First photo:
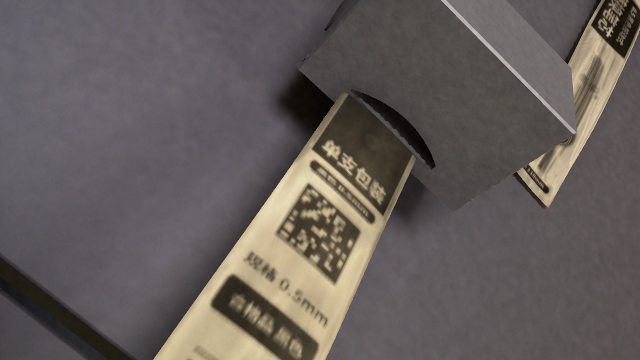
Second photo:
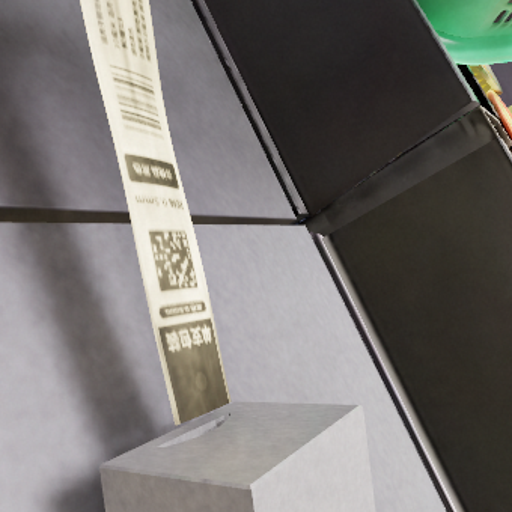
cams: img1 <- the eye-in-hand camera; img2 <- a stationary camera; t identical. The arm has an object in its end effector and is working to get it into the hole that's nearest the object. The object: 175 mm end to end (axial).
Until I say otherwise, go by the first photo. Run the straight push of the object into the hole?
No. Tilt the object's rear end 3° right and 5° closer to the camera, pivoting on its leading end. Shift the object 4.2 mm right. Then push it straight in.
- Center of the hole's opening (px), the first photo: (398, 125)
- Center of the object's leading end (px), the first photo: (381, 124)
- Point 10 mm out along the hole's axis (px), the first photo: (390, 144)
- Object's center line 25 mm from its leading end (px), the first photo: (349, 182)
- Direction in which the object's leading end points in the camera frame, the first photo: [0.37, -0.60, 0.71]
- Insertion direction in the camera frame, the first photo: [0.30, -0.56, 0.77]
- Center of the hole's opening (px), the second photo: (204, 429)
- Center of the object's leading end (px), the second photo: (207, 412)
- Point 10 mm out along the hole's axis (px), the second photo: (199, 391)
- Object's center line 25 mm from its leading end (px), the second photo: (188, 321)
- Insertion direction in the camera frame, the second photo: [0.13, 0.99, 0.04]
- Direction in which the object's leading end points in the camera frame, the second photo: [0.20, 0.98, -0.04]
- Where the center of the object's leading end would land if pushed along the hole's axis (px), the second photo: (208, 424)
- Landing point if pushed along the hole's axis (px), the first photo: (384, 118)
